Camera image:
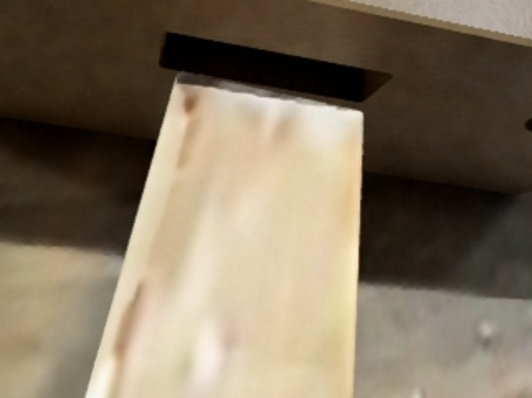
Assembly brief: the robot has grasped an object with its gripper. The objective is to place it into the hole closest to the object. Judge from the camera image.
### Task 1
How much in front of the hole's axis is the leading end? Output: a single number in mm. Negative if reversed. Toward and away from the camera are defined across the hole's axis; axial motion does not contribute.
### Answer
0.5
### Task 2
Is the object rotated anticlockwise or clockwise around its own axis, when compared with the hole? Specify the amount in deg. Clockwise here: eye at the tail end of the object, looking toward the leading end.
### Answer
1° anticlockwise
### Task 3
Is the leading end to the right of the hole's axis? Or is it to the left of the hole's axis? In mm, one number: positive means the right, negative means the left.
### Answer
-0.1
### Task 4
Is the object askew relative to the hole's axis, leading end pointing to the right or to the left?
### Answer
right
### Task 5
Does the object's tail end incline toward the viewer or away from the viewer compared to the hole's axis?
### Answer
toward
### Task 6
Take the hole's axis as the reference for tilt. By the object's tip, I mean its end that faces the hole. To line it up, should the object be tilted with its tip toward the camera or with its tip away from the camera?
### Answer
Tilt it 8° with its tip toward the camera.
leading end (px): [268, 101]
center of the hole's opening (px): [272, 70]
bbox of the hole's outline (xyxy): [158, 30, 396, 103]
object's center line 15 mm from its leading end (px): [245, 247]
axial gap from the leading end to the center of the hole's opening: 3.8 mm
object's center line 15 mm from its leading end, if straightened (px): [250, 251]
